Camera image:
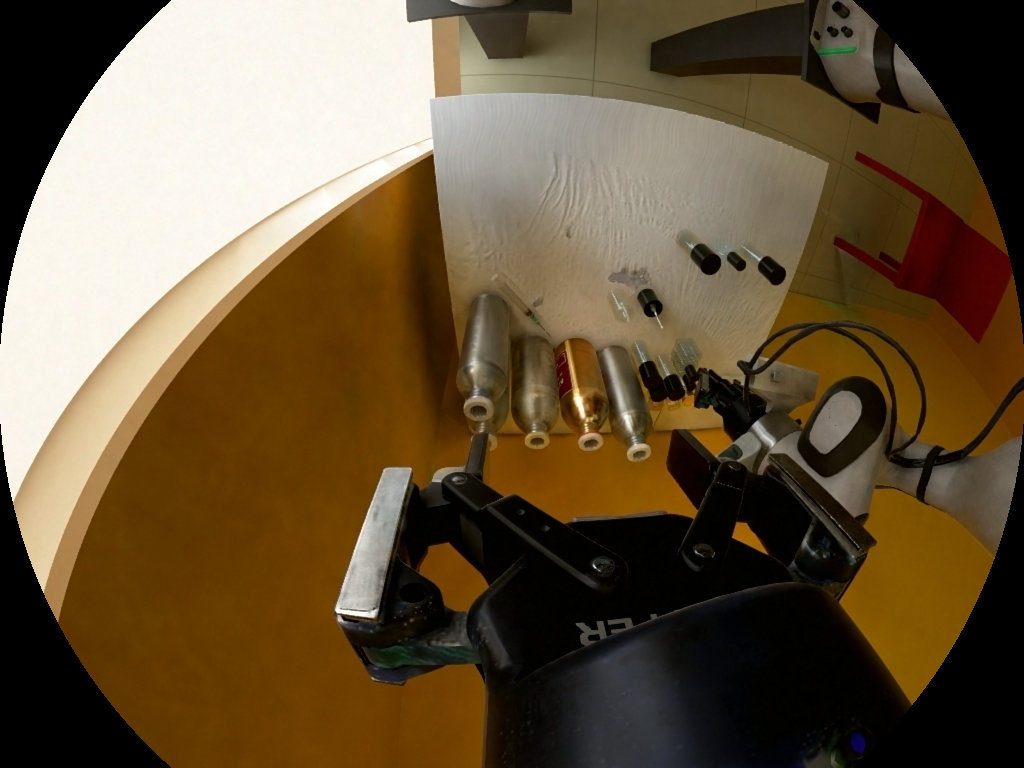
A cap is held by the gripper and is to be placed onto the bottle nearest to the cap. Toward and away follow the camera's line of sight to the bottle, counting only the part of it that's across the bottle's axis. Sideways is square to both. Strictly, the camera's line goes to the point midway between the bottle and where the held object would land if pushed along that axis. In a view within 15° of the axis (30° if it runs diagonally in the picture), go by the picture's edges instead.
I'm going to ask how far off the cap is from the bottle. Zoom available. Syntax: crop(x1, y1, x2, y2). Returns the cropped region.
crop(650, 310, 750, 410)
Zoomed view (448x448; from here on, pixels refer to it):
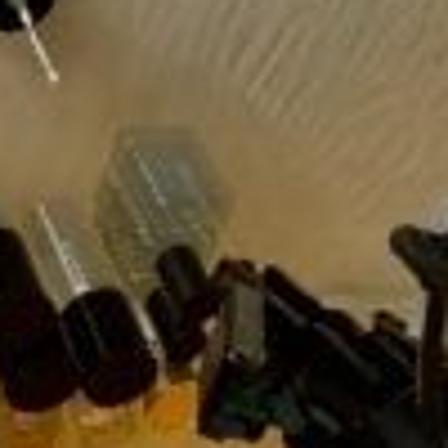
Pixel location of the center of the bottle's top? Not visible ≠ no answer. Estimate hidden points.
[203, 239]
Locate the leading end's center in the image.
[232, 274]
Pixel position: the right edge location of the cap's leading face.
[255, 264]
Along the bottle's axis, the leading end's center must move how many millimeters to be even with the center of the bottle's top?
18.4 mm
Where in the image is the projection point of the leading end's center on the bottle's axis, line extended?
[220, 271]
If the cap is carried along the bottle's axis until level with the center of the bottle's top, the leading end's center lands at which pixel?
[215, 242]
